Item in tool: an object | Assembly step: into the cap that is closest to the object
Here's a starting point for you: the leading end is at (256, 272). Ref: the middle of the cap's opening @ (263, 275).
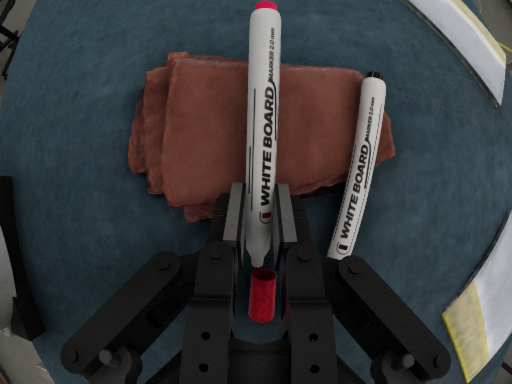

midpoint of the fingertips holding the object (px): (259, 206)
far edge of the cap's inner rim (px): (264, 269)
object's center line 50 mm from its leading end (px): (260, 187)
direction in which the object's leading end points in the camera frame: [-0.03, 0.96, 0.27]
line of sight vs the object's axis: 54°
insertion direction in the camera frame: [-0.04, 0.99, 0.15]
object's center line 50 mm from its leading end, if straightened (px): (260, 185)
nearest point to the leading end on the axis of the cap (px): (264, 270)
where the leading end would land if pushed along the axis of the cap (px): (256, 277)
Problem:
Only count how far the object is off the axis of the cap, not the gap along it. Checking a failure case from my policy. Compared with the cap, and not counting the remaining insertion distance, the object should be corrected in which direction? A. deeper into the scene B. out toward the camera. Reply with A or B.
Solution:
A
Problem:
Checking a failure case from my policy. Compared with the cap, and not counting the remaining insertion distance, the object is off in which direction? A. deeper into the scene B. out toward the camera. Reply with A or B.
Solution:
B
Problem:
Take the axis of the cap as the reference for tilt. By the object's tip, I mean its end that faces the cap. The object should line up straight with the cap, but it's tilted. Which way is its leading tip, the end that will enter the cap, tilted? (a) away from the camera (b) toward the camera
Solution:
a
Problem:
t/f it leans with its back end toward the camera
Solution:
true
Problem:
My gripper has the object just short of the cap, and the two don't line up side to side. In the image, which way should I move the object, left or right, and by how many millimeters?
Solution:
Right, 4.1 mm
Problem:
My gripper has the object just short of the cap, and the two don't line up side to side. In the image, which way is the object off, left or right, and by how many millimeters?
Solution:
Left, 4.1 mm
